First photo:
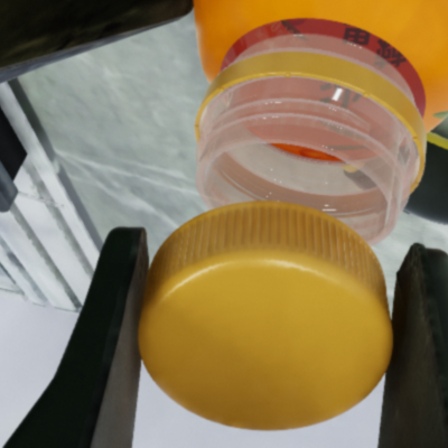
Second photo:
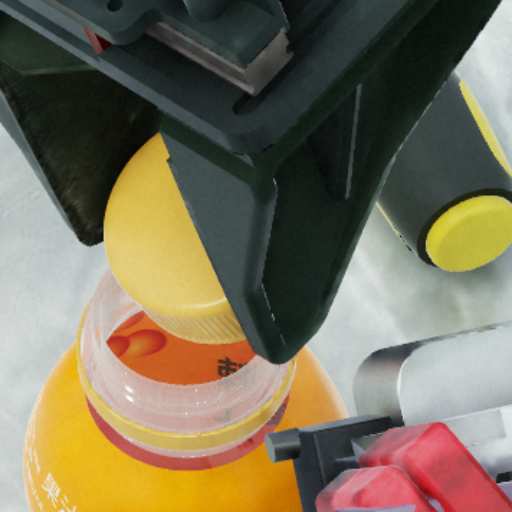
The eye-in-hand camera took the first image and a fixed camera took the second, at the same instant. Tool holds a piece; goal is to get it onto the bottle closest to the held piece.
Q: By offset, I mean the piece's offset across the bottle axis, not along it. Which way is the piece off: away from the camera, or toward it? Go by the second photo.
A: away
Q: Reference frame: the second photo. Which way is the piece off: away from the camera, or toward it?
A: away
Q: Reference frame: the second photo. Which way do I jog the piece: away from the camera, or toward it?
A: toward
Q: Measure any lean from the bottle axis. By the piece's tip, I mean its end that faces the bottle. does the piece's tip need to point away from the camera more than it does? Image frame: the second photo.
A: no
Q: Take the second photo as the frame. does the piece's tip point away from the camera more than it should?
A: yes
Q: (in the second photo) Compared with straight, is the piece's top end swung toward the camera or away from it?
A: The top end is swung toward the camera.
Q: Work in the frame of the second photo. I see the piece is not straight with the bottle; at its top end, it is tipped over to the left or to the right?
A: It is tipped to the left.
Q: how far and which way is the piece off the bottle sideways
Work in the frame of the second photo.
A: 8.4 mm right
